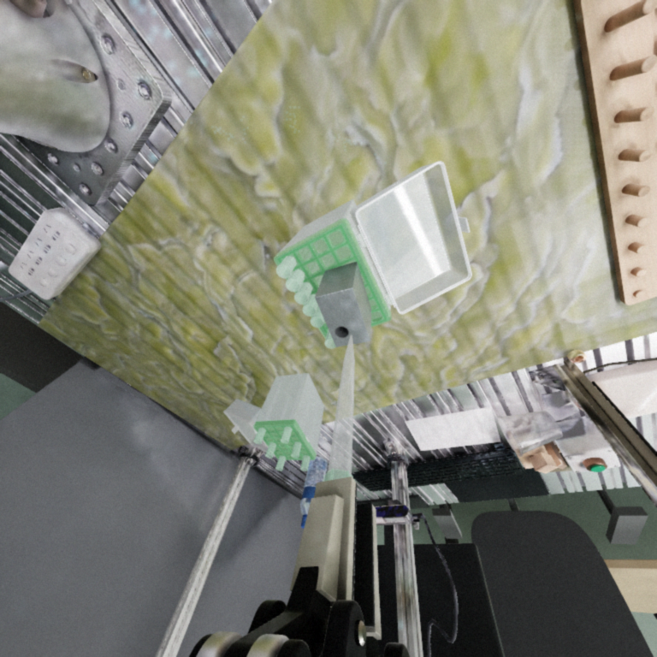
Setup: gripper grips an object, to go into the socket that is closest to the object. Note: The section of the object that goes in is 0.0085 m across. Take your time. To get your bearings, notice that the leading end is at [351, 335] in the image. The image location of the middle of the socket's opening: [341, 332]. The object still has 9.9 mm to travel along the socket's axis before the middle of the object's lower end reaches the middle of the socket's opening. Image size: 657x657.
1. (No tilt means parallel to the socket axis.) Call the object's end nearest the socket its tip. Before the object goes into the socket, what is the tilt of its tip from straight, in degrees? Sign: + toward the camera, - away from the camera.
-6°

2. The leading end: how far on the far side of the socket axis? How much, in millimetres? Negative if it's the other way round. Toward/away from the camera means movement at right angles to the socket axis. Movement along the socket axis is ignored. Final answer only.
-5.3

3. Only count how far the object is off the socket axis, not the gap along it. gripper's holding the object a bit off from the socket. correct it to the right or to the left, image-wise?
to the left

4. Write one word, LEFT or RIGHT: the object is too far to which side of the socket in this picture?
RIGHT
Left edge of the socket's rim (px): [335, 331]
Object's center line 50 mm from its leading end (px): [348, 371]
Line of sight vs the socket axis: 38°
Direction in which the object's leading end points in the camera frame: [0.12, -0.50, 0.86]
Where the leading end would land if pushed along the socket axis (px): [352, 329]
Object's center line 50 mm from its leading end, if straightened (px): [346, 377]
